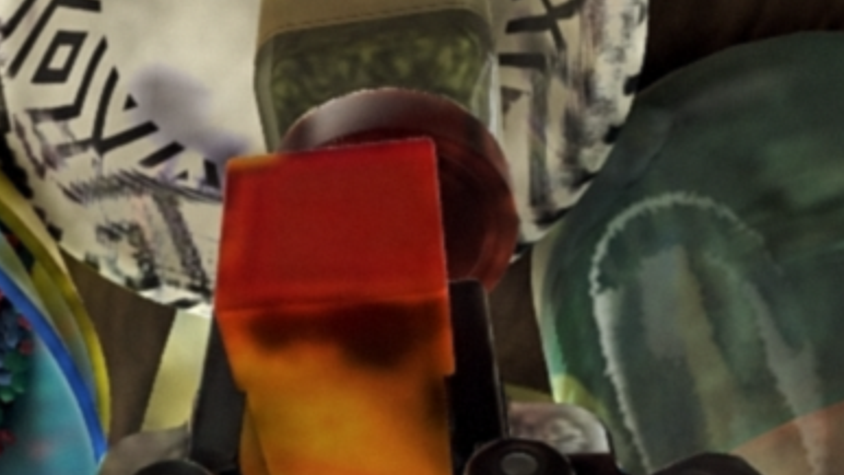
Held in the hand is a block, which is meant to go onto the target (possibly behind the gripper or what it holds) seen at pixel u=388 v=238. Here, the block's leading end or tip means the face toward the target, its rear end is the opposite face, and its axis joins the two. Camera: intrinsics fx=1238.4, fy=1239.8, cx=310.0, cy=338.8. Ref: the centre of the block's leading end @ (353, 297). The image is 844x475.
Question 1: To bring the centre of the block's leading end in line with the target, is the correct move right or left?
Right

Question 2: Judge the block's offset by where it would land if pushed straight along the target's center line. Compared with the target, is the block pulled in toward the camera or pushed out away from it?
Pulled in

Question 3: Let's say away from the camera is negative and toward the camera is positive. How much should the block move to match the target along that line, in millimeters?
-6.8 mm

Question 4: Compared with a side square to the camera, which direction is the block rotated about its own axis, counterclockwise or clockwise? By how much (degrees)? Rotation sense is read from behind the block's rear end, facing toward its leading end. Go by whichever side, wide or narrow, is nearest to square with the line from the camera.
Counterclockwise, 6°

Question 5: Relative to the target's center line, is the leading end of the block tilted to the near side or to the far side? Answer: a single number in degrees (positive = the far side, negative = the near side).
-5

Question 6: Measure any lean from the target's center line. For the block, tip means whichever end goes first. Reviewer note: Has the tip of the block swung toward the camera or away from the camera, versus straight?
The tip has swung 5° toward the camera.
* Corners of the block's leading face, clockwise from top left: (225, 155), (433, 132), (457, 412), (291, 426)
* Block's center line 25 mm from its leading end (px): (356, 425)
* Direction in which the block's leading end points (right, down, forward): [0.01, -0.73, 0.68]
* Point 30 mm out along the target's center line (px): (393, 358)
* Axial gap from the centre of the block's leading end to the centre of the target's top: 0.0234 m
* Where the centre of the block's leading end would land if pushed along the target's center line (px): (353, 207)
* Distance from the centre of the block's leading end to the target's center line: 0.0089 m
